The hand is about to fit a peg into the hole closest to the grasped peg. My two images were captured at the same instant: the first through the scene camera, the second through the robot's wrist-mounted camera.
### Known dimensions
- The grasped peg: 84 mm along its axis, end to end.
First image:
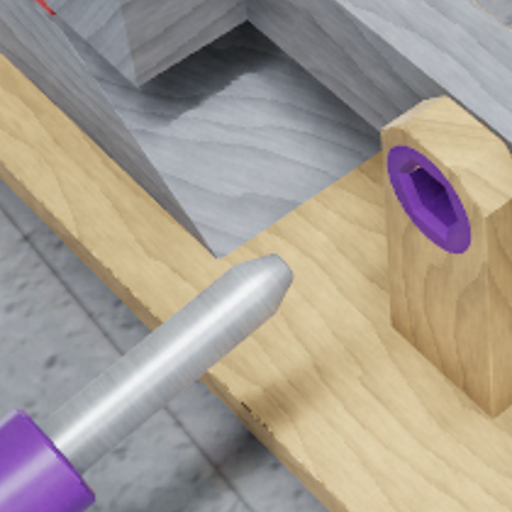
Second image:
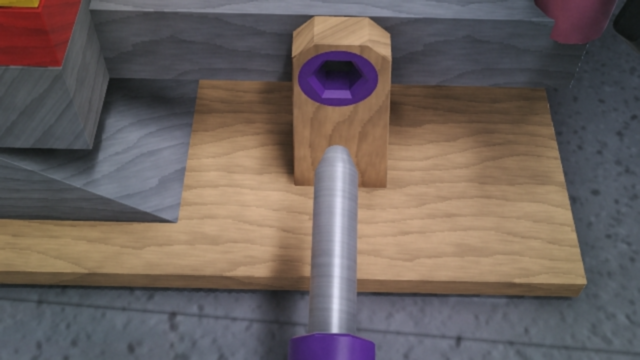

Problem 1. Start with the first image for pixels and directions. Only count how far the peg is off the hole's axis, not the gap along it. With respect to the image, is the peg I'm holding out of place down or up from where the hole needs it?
up
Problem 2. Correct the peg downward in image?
Yes
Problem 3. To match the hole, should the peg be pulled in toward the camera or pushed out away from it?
Pushed out
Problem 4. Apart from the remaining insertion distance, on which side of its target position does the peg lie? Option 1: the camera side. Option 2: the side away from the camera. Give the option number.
1
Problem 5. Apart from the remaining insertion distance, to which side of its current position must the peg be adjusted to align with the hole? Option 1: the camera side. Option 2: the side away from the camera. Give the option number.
2
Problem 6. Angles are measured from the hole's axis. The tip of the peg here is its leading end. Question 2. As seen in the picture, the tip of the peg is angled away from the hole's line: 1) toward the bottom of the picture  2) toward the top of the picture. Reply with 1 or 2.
2
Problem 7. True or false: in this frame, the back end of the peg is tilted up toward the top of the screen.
False
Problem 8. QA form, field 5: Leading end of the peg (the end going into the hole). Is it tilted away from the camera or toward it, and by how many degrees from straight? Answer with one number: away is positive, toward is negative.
-9°
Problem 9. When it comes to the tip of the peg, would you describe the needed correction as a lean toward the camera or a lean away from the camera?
Away
